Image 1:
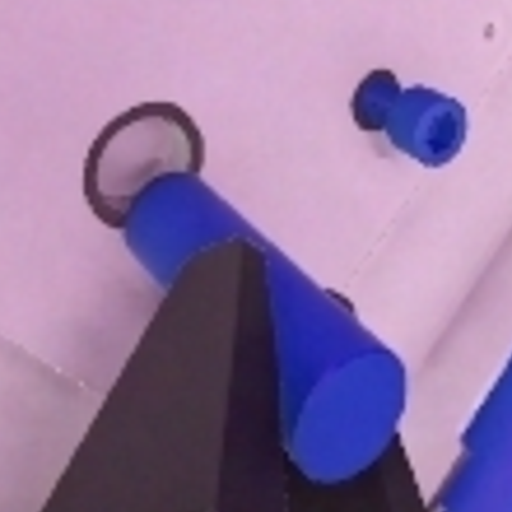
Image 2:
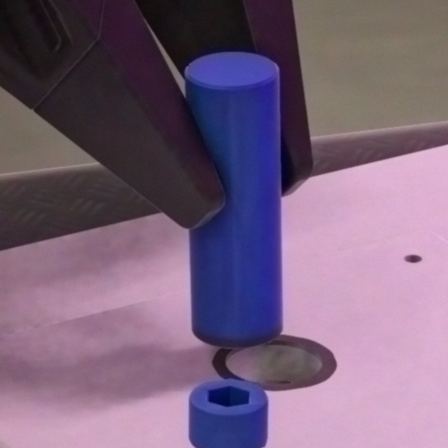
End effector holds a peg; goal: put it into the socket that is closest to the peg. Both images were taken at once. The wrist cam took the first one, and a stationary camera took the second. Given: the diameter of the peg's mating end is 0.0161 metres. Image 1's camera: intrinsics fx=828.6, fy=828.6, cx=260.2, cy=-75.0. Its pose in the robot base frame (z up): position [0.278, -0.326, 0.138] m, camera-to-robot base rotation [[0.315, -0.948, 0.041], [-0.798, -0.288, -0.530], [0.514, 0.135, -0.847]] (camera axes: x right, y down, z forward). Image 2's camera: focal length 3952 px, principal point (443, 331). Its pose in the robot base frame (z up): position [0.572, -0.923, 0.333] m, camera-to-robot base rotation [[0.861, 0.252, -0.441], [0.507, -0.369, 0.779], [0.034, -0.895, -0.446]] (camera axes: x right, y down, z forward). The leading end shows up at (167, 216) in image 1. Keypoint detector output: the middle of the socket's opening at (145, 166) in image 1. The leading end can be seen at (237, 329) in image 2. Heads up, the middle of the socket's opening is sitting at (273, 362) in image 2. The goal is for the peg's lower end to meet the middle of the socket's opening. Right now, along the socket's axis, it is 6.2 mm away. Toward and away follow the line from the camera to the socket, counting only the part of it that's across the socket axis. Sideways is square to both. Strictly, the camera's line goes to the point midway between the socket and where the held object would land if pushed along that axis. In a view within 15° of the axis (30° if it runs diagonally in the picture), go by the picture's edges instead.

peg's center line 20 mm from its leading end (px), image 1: (227, 280)
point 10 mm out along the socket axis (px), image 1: (170, 191)
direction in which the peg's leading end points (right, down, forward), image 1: [-0.52, -0.16, 0.84]
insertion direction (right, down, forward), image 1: [-0.51, -0.13, 0.85]
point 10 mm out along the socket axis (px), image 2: (274, 311)
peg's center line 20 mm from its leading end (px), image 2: (235, 226)
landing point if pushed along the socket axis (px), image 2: (237, 361)
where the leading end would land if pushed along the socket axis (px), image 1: (152, 200)
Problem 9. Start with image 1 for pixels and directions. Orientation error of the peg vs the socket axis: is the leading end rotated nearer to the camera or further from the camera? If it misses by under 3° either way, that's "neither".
neither
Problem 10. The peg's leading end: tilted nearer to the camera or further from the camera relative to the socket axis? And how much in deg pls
1° nearer
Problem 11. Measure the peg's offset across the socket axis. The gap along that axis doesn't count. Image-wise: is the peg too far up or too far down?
Too far down
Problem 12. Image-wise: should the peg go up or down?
Up
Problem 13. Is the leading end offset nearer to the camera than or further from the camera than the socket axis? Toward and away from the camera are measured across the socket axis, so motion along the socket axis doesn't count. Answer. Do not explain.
further
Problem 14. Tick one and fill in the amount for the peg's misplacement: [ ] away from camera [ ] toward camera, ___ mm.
Away from camera, 5.7 mm
